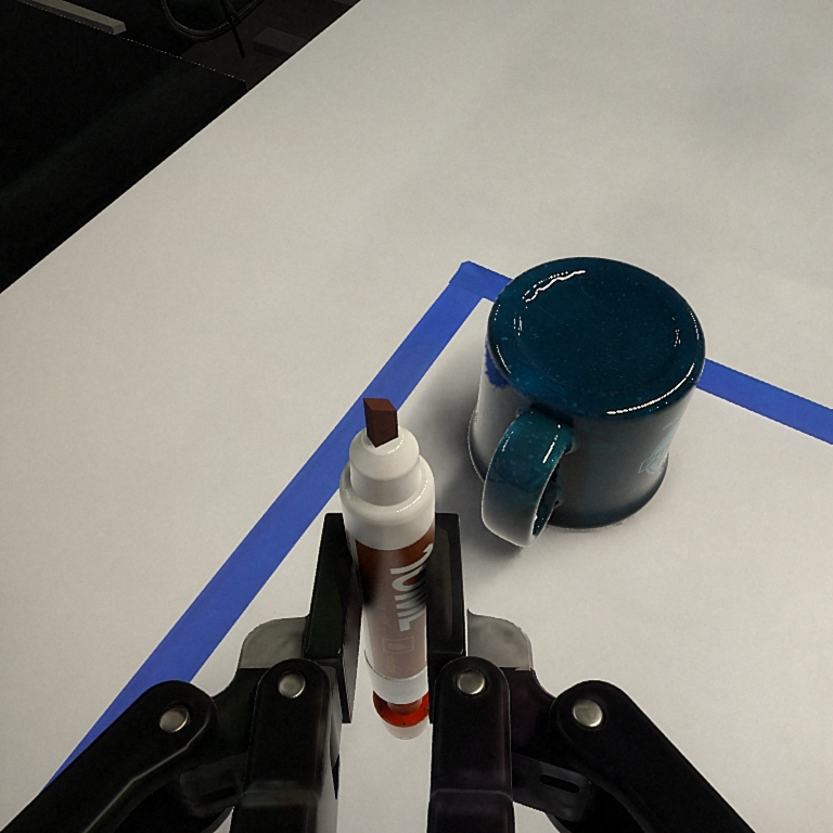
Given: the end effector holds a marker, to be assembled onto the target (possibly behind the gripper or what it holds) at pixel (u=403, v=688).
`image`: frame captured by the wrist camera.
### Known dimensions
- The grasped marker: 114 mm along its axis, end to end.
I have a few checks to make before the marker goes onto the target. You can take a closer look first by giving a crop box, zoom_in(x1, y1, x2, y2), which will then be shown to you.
zoom_in(320, 560, 480, 720)
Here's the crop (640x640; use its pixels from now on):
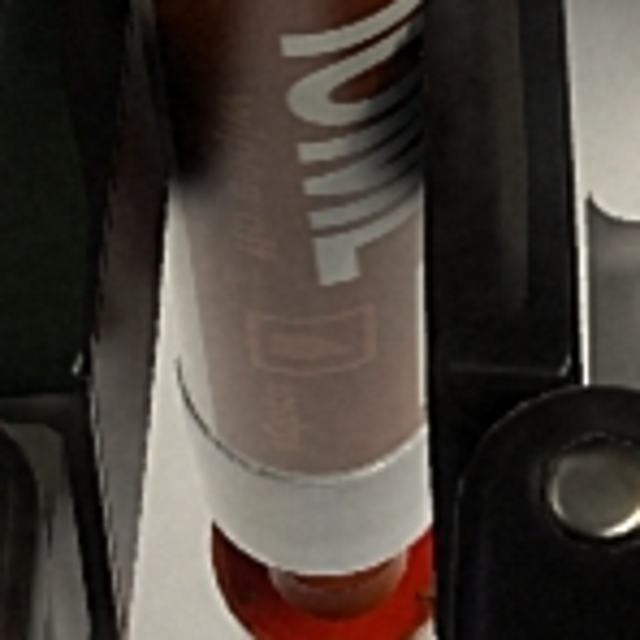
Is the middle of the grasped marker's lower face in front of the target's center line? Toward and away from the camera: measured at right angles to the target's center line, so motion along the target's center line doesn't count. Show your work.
Bottom at (325, 443), target at (333, 514)
Gap along the axis ≈ 24.3 mm
Pushed straight on, it lands at (334, 554)
Its miss has a component of 40.0 px toward the viewer
Scale that way ≈ 13.73 px/mm
Offset = 40.0 / 13.73 = 2.9 mm
=> Yes
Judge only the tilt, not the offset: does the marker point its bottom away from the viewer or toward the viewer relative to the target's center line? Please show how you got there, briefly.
If it were straight, the marker would be seen about 19° from end-on
It's seen about 21° from end-on
Its rear end leans 21 - 19 = 2° away from the viewer, so its bottom points toward the viewer
=> Toward
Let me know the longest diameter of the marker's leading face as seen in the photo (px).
269
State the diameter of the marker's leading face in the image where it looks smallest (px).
260
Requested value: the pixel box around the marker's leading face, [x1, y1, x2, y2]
[192, 316, 459, 577]
